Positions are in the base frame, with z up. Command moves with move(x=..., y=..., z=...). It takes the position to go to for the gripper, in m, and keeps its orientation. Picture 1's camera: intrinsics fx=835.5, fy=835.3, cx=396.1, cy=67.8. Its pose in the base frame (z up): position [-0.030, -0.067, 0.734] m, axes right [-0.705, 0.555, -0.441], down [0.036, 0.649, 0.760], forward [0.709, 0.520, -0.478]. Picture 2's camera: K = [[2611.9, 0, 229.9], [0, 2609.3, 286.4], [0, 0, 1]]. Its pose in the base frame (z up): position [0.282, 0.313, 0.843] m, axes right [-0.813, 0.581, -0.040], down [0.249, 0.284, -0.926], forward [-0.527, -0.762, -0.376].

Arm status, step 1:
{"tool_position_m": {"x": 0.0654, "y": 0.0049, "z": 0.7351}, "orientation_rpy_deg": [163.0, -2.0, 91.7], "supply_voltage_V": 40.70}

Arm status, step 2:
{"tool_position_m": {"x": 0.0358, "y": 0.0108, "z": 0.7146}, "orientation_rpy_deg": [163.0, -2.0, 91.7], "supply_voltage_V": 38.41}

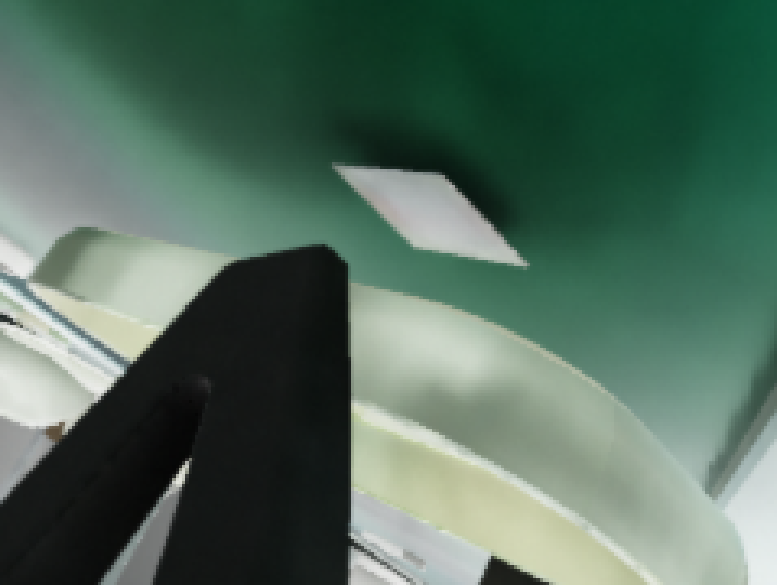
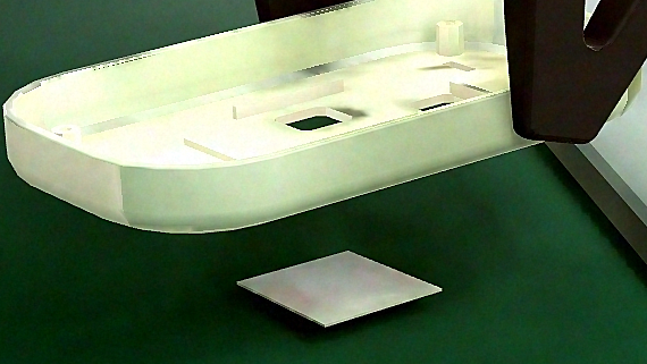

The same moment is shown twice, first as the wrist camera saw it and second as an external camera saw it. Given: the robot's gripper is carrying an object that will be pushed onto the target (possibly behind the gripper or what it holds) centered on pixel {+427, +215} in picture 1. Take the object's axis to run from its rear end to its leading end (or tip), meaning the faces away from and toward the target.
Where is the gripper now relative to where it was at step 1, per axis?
{"x": -0.0296, "y": 0.0059, "z": -0.0205}
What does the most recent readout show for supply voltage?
38.41 V
